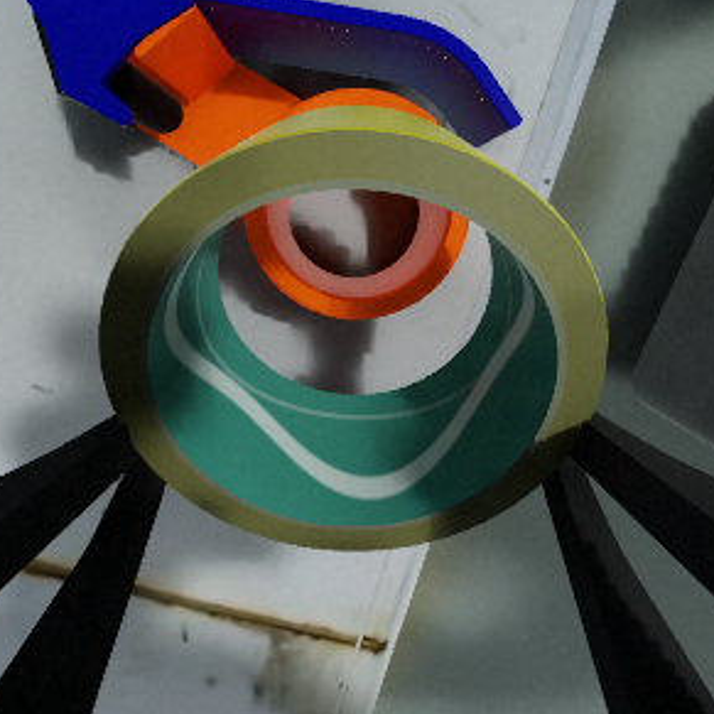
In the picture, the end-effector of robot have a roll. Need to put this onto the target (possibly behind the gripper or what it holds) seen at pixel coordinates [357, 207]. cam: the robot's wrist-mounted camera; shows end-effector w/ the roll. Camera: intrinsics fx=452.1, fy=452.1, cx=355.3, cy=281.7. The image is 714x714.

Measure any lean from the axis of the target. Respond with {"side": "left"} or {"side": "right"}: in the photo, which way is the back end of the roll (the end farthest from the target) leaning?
{"side": "left"}
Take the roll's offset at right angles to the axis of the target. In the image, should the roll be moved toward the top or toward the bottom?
Top
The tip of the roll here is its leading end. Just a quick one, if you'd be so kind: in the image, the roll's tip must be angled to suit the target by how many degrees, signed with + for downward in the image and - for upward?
+18°
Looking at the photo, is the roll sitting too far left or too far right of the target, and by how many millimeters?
Too far left, 1.6 mm
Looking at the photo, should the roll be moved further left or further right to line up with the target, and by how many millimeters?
Further right, 1.6 mm
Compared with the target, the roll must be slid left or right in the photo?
Right
